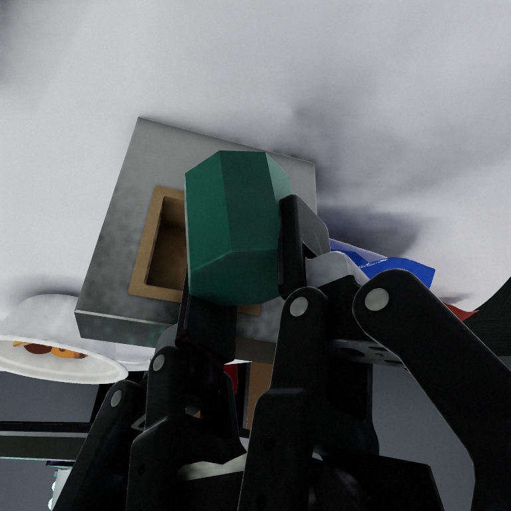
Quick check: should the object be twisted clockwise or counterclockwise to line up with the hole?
clockwise

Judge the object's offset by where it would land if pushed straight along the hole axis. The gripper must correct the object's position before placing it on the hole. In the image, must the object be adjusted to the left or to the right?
To the left

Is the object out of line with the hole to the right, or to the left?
right

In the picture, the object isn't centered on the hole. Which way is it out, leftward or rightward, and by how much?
Rightward, 13 mm

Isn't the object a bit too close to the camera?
Yes

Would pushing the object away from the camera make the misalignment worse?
No

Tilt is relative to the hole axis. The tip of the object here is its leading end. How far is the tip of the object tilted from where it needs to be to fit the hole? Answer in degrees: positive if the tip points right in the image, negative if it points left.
+6.6°

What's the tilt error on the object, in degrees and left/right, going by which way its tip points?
6.6° right
